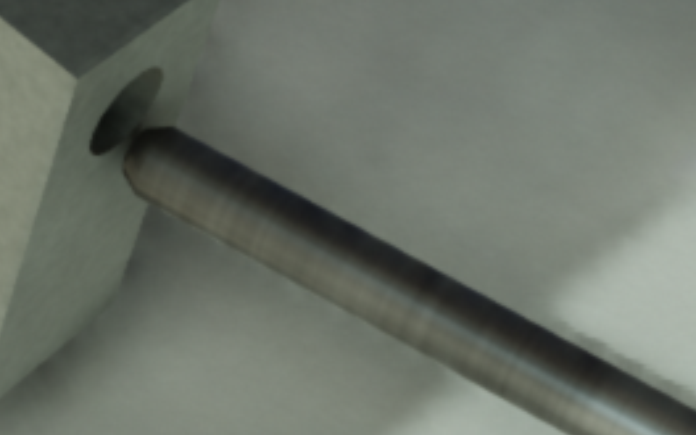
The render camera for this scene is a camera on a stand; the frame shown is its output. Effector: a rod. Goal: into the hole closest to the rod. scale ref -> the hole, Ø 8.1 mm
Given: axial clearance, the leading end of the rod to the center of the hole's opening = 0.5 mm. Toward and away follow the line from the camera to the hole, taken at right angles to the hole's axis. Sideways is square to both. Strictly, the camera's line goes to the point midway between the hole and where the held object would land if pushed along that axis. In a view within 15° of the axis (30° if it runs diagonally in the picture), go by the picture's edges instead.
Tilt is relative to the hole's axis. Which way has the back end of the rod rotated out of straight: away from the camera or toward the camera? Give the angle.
Away from the camera, 5°
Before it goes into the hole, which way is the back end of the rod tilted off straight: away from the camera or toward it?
The back end is tilted 5° away from the camera.
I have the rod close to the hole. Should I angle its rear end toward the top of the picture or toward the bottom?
Bottom
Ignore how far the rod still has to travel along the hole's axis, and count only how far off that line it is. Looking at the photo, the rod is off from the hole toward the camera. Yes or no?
No
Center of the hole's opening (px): (126, 111)
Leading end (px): (132, 149)
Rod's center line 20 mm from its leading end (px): (362, 275)
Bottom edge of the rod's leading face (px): (115, 180)
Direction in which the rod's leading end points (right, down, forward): [-0.86, -0.43, 0.26]
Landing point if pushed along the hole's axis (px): (127, 145)
